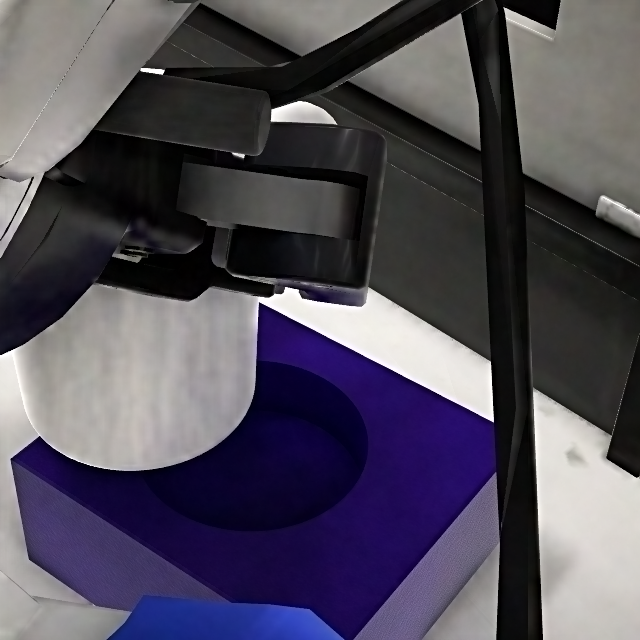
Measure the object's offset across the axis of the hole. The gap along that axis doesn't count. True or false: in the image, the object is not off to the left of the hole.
False
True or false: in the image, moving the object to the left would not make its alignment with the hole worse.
False
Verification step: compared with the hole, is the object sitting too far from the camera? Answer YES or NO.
YES
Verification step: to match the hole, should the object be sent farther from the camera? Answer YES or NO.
NO
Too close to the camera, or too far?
Too far.
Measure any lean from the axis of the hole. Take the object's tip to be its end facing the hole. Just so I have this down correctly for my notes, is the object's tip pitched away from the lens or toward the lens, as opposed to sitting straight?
Toward
